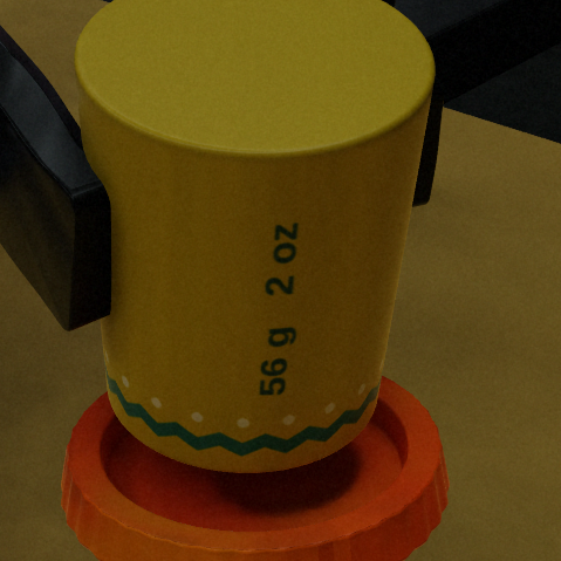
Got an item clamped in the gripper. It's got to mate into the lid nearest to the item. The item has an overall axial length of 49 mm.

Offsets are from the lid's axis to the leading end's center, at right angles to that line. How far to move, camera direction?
2 mm toward the camera.
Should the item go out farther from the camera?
No
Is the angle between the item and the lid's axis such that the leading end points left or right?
Left
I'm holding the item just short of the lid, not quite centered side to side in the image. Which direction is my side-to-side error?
Leftward.
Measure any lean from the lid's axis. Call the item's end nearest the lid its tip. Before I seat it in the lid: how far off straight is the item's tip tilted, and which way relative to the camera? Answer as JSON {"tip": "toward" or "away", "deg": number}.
{"tip": "away", "deg": 7}
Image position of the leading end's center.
(242, 388)
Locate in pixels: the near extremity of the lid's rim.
(256, 530)
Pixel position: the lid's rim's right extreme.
(407, 439)
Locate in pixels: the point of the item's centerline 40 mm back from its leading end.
(252, 121)
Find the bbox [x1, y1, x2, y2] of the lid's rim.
[101, 366, 405, 528]
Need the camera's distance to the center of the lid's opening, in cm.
33.0 cm
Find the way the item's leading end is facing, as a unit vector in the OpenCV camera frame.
[-0.05, 0.79, 0.61]
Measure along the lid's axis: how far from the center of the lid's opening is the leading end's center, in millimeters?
7 mm
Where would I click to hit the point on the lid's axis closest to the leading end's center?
(253, 397)
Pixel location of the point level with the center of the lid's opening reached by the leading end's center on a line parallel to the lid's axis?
(244, 434)
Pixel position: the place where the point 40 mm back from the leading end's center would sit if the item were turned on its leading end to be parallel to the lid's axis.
(235, 101)
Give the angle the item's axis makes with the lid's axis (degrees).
7 deg
